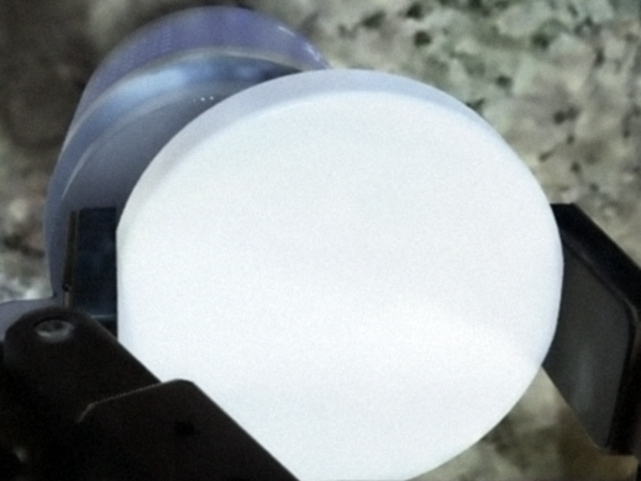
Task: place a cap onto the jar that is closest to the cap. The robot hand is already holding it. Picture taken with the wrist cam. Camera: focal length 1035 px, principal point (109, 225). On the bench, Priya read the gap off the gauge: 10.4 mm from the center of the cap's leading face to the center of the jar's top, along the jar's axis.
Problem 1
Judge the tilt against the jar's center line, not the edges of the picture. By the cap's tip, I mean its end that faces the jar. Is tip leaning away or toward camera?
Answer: toward
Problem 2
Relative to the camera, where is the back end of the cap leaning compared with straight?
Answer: Away from the camera
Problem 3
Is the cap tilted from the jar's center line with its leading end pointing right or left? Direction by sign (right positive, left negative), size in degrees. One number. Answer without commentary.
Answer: -1
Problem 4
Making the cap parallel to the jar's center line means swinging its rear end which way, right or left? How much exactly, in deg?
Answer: Left, 1°
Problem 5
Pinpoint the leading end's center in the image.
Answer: (322, 278)
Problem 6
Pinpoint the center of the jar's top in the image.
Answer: (224, 267)
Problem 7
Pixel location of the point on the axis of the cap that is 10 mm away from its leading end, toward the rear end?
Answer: (334, 307)
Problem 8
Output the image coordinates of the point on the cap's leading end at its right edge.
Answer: (540, 224)
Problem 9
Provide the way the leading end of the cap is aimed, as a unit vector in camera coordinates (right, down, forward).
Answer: [0.02, -0.38, 0.93]
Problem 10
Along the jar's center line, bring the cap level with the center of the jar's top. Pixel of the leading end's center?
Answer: (313, 253)
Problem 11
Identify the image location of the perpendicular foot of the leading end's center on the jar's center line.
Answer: (227, 293)
